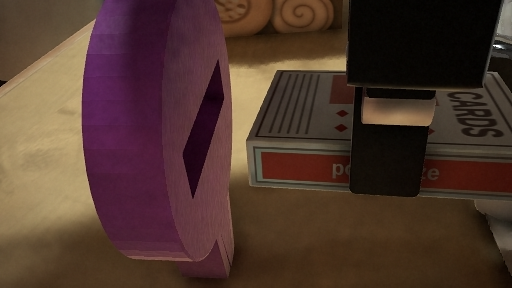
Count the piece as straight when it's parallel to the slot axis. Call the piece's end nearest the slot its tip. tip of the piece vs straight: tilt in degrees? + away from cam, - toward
+4°
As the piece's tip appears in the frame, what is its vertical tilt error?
Tip tilted up
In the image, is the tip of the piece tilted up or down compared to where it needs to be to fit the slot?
up
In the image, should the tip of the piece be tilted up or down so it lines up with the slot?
down
